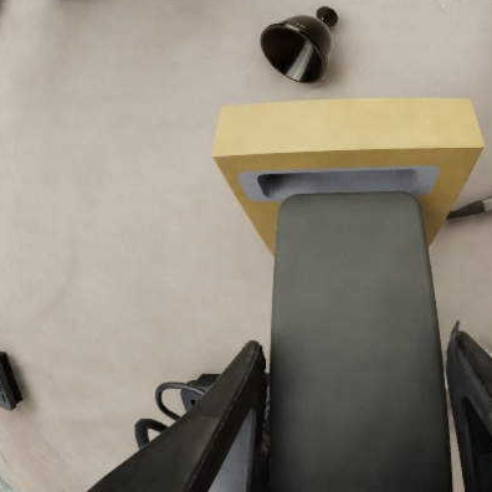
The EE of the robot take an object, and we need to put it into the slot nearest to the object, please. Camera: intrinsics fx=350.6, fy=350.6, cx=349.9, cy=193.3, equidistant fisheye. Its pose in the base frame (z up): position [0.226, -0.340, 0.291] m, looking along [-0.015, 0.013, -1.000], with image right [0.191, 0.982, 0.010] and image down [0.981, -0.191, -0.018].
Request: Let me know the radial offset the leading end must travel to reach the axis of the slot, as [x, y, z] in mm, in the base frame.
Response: [-4.1, -3.3, 6.7]
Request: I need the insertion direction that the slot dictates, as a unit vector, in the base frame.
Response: [-0.87, 0.14, -0.47]
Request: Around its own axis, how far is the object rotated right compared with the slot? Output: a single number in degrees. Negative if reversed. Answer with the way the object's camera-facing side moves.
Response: +1
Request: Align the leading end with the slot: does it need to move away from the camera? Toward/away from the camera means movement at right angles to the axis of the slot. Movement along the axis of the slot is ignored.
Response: no
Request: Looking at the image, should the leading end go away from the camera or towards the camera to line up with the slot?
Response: towards
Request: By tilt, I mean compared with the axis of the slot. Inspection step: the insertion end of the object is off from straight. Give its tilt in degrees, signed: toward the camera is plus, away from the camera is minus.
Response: -5°
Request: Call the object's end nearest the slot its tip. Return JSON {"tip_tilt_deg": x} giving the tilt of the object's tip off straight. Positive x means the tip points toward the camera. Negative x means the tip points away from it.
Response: {"tip_tilt_deg": -5}
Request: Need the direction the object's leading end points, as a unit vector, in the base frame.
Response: [-0.83, 0.13, -0.54]
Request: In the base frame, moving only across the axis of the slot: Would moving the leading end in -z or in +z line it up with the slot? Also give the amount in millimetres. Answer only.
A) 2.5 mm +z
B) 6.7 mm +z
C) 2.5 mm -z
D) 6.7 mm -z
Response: B
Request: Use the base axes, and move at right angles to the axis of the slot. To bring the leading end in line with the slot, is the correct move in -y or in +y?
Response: -y
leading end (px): (349, 198)
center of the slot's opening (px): (338, 184)
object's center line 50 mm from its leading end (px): (354, 326)
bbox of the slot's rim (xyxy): [254, 168, 421, 198]
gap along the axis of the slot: 1.9 mm
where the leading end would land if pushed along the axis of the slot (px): (349, 194)
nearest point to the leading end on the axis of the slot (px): (338, 189)
